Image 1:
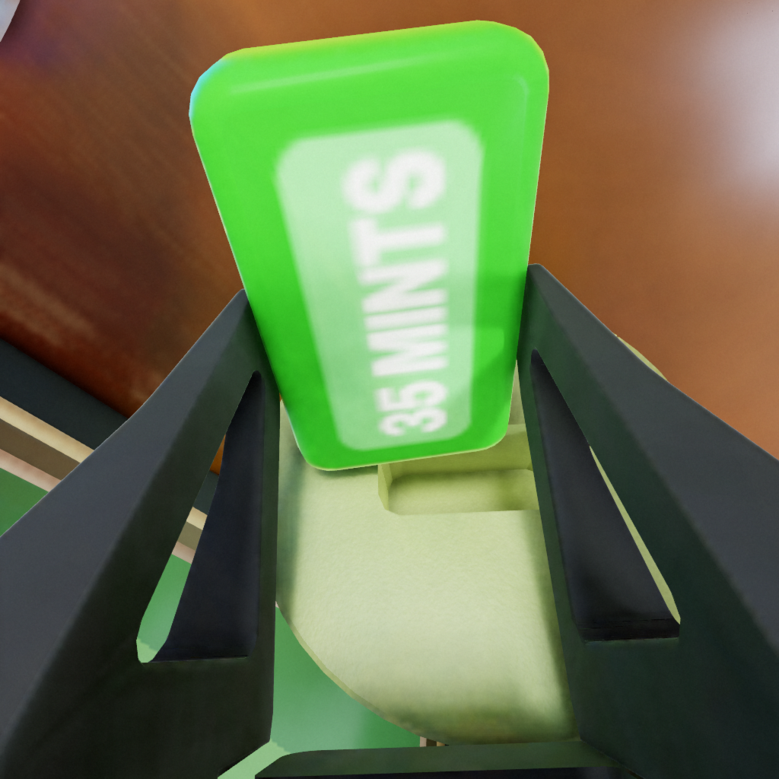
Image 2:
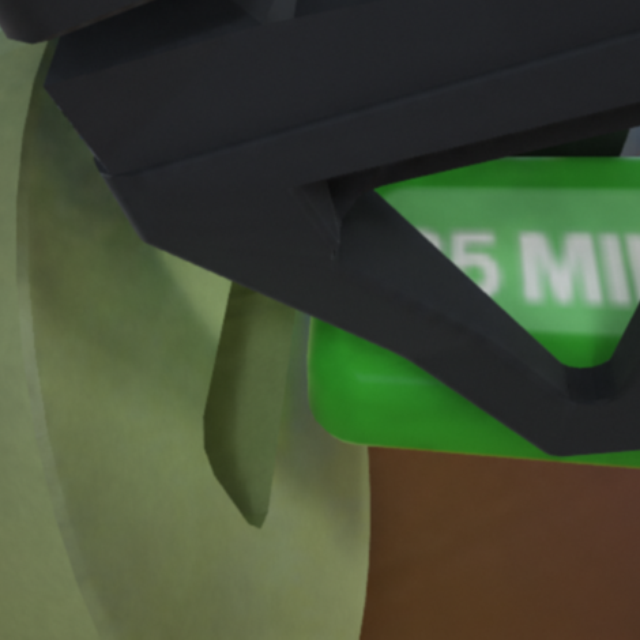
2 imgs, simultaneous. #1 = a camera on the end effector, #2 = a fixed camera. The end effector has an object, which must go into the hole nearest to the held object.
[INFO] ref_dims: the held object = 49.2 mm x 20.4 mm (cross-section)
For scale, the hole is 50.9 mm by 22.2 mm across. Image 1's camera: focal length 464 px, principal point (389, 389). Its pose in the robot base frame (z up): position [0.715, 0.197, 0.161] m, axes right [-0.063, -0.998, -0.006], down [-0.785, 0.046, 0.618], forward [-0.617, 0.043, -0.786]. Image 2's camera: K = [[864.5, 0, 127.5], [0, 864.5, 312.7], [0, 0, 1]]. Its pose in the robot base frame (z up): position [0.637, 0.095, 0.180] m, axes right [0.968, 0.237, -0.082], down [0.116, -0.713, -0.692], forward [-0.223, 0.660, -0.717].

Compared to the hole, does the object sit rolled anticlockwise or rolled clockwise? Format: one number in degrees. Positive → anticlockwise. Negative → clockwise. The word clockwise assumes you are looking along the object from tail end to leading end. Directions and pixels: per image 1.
6
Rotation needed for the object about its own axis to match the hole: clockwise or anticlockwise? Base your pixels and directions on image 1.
clockwise
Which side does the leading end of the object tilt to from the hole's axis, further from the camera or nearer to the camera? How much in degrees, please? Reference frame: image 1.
nearer, 19 deg
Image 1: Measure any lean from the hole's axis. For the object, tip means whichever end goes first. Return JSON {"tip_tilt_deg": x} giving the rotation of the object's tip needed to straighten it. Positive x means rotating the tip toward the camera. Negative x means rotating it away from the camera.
{"tip_tilt_deg": -19}
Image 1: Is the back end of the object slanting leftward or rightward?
It slants leftward.
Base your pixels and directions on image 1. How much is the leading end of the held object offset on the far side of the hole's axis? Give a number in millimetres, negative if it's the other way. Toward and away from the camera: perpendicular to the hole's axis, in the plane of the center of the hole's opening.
4.1
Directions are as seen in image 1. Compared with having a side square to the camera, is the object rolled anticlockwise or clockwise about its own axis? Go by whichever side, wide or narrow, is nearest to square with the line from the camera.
anticlockwise
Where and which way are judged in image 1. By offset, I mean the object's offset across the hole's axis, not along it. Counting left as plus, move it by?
-19.4 mm
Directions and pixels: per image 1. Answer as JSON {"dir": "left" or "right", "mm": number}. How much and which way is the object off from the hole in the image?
{"dir": "left", "mm": 19.4}
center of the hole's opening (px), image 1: (479, 467)
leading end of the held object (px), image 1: (403, 437)
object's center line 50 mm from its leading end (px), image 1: (384, 249)
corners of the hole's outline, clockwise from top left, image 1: (377, 431), (573, 421), (594, 507), (378, 516)
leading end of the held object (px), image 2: (315, 291)
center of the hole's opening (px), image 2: (256, 352)
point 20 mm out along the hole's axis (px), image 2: (392, 330)
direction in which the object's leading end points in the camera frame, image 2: [-0.97, -0.05, 0.26]
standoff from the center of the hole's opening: 4.9 mm
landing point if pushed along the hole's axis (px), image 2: (286, 297)
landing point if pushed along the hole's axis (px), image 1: (404, 444)
